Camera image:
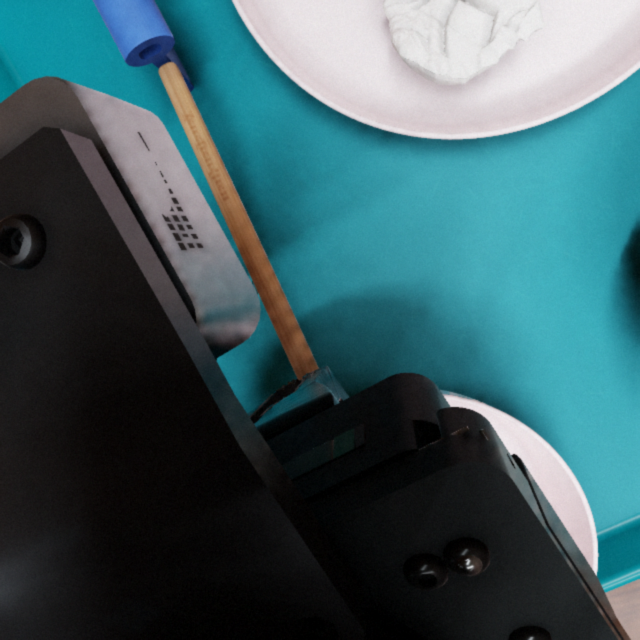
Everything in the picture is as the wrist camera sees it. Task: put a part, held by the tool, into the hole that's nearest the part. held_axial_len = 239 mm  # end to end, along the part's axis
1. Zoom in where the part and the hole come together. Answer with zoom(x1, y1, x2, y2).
zoom(90, 0, 220, 130)
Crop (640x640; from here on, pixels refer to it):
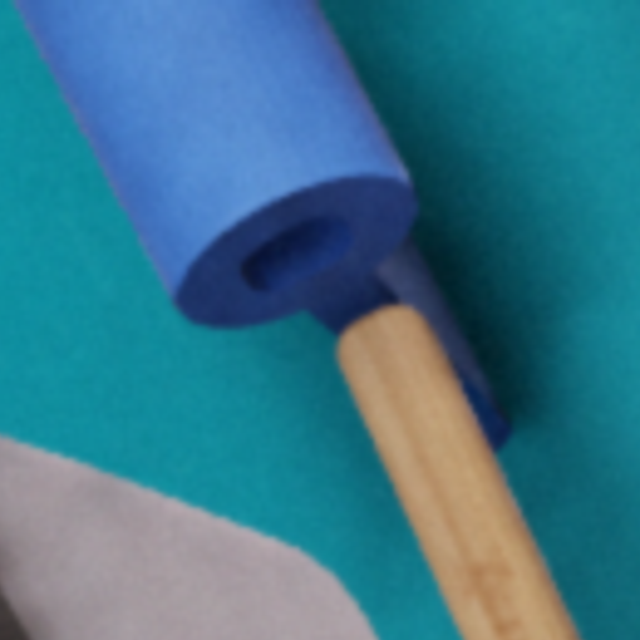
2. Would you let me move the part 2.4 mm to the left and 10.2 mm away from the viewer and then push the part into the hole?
No. That move goes the wrong way. Tilt the part's rear end 3° to the right and 18° away from the viewer, pivoting on its leading end. Shift the part 2.4 mm to the left and 10.2 mm toward the viewer. Then guide it straight in.
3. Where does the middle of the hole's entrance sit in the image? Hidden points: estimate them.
[298, 253]
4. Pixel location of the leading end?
[382, 336]
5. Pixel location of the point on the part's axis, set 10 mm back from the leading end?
[433, 448]
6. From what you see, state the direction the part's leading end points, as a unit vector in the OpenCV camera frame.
[-0.42, -0.88, 0.24]
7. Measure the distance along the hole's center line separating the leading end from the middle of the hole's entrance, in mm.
3.4
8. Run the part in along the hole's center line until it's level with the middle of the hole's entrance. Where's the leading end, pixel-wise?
[359, 292]
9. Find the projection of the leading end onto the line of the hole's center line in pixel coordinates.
[323, 299]
